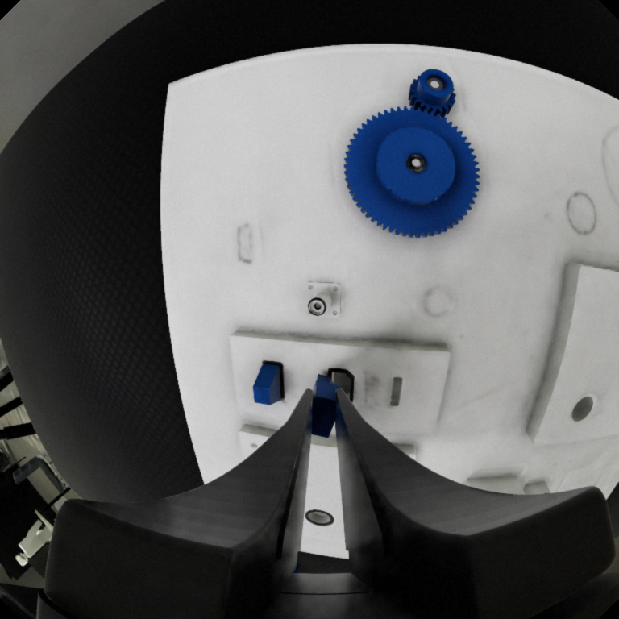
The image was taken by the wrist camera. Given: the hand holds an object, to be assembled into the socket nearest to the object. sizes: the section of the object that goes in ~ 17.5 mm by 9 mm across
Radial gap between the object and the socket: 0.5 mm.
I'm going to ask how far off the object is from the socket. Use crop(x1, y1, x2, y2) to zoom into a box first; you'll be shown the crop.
crop(280, 350, 380, 450)
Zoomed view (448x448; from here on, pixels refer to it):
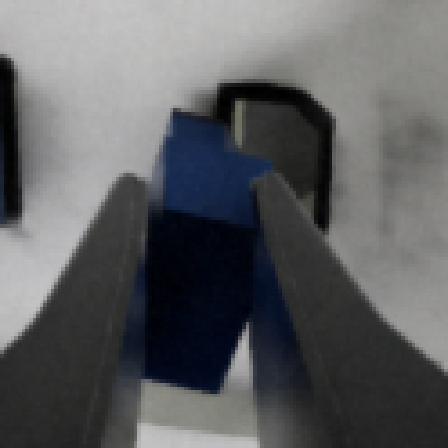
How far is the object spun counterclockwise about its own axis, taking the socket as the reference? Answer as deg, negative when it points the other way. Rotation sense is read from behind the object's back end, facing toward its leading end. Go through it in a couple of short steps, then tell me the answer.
Across its leading end, its midline runs from (151, 173) to (227, 191)
Matched to the socket, that would run from (150, 181) to (229, 182)
So it's rolled about 15° clockwise
Answer: -15
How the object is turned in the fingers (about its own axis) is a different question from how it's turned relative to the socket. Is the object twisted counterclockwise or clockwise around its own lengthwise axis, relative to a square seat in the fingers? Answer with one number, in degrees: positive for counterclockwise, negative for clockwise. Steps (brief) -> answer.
Across its leading end, its midline runs from (151, 173) to (227, 191)
Square in the fingers, that would run from (150, 182) to (229, 182)
So it's rolled about 15° clockwise
Answer: -15
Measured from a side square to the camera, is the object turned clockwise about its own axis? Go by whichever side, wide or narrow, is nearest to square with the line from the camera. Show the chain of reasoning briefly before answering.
Across its leading end, its midline runs from (151, 173) to (227, 191)
Square to the camera, that would run from (150, 183) to (229, 181)
So it's rolled about 17° clockwise
Answer: yes
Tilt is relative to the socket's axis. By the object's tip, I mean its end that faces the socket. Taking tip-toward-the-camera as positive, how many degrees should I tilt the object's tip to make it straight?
3 degrees
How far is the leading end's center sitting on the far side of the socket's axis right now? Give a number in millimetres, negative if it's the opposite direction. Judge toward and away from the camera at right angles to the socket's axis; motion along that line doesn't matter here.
2.4
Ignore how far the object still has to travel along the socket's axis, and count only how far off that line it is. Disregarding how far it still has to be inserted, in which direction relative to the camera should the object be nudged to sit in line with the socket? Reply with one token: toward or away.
toward
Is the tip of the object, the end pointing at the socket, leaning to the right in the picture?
No
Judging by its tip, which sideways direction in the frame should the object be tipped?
Right
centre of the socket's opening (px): (273, 173)
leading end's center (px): (189, 182)
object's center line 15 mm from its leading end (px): (191, 252)
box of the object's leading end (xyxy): [134, 108, 241, 244]
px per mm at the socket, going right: 8.6
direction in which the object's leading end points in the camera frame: [0.03, -0.24, 0.97]
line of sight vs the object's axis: 30 degrees
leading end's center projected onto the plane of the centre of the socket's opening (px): (195, 167)
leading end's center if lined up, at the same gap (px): (269, 189)
